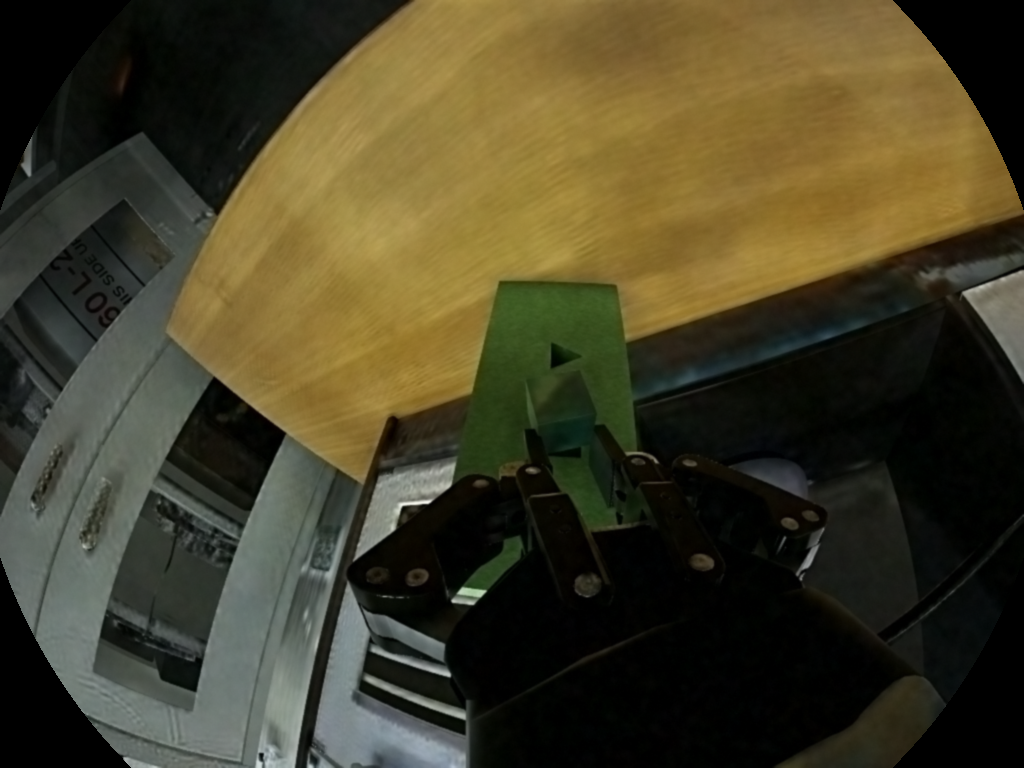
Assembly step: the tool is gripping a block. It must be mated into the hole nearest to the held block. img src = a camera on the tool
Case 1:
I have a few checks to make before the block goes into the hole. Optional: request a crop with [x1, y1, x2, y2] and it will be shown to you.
[450, 350, 630, 530]
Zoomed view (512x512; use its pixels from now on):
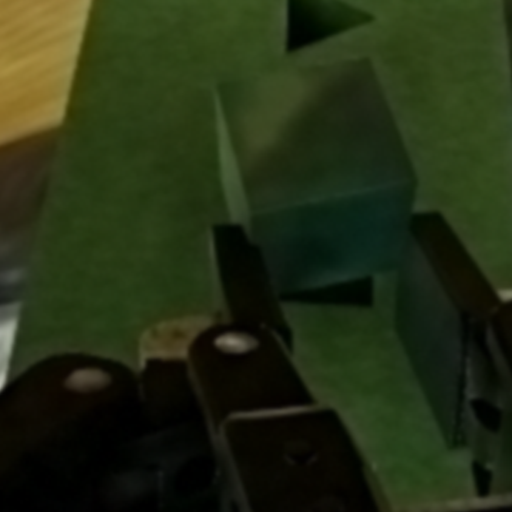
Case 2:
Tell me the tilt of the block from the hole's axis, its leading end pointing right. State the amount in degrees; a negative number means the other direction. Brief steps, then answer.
Leading end at [308, 223]
20 mm back along its center line: [312, 150]
If it were straight, that would be at [312, 151]
The difference has a component of 0.4 px left
At about 6.51 px/mm, that's 0.4 / 6.51 = 0.1 mm
Its back end leans asin(0.1 / 20) = 0° that way
Answer: 0
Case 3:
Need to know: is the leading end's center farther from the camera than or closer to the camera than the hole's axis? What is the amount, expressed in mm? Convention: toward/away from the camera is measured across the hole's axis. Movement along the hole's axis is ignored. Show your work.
Leading end at [308, 223], hole at [306, 238]
Gap along the axis ≈ 18.4 mm
Pushed straight in, it lands at [305, 278]
Its miss has a component of 39.8 px closer to the camera
Scale that way ≈ 4.61 px/mm
Offset = 39.8 / 4.61 = 8.6 mm
Answer: Closer, 8.6 mm
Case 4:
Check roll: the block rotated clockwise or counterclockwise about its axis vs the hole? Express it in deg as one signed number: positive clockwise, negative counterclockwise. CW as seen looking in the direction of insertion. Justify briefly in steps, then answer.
Across its leading end, its midline runs from [235, 237] to [380, 208]
Matched to the hole, that would run from [234, 219] to [383, 226]
So it's rolled about 17° counterclockwise
Answer: -17
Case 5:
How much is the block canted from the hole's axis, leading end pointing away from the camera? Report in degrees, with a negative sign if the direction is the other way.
-1
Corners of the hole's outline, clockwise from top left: [238, 174], [380, 181], [379, 306], [226, 298]
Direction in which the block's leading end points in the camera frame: [0.07, 0.65, 0.76]
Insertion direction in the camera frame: [0.07, 0.64, 0.76]
